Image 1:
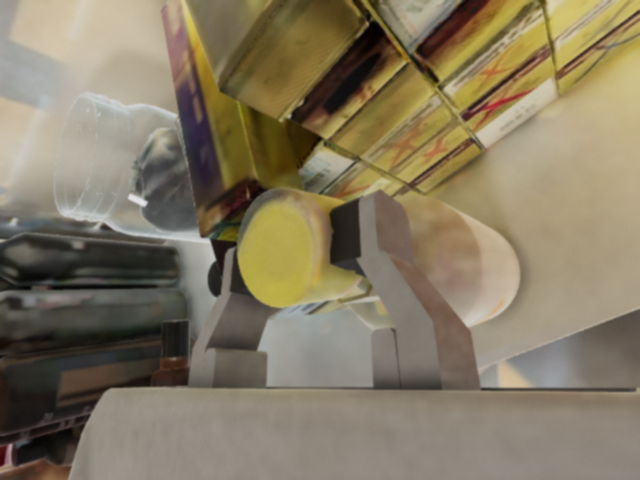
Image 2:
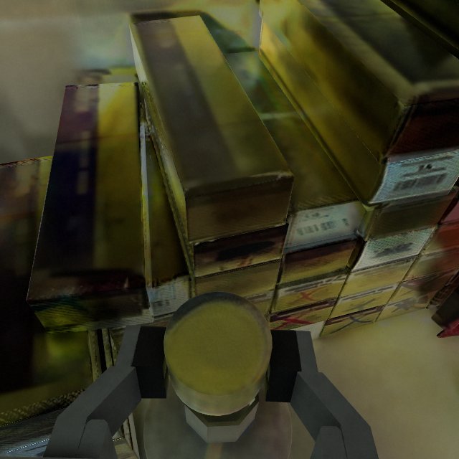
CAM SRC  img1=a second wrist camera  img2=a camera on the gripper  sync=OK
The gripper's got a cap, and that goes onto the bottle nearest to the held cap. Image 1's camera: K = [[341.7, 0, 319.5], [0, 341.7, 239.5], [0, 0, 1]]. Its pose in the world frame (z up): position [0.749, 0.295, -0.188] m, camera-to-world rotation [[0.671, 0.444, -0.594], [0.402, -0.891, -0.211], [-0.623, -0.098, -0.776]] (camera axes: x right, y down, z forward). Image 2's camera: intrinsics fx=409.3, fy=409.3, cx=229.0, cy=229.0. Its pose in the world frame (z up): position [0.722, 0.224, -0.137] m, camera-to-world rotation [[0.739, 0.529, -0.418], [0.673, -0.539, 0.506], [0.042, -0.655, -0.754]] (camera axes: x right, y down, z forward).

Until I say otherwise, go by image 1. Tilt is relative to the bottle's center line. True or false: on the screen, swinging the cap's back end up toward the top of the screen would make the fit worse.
False
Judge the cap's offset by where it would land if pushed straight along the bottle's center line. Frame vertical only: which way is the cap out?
Toward the top
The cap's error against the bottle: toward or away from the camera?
Away
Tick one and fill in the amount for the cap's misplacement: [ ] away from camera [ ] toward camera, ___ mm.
Away from camera, 3.2 mm
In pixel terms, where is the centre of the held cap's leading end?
(327, 248)
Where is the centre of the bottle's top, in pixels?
(345, 262)
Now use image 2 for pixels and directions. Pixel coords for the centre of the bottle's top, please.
(221, 387)
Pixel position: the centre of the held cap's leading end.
(217, 365)
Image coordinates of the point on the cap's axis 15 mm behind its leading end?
(217, 349)
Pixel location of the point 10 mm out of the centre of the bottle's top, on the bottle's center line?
(222, 376)
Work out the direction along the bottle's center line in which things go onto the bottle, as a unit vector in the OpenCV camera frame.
[-0.04, 0.66, 0.75]
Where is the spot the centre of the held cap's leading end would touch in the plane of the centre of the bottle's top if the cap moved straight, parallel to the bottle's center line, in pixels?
(216, 373)
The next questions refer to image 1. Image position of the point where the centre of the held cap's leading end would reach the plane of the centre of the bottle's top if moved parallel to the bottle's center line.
(339, 250)
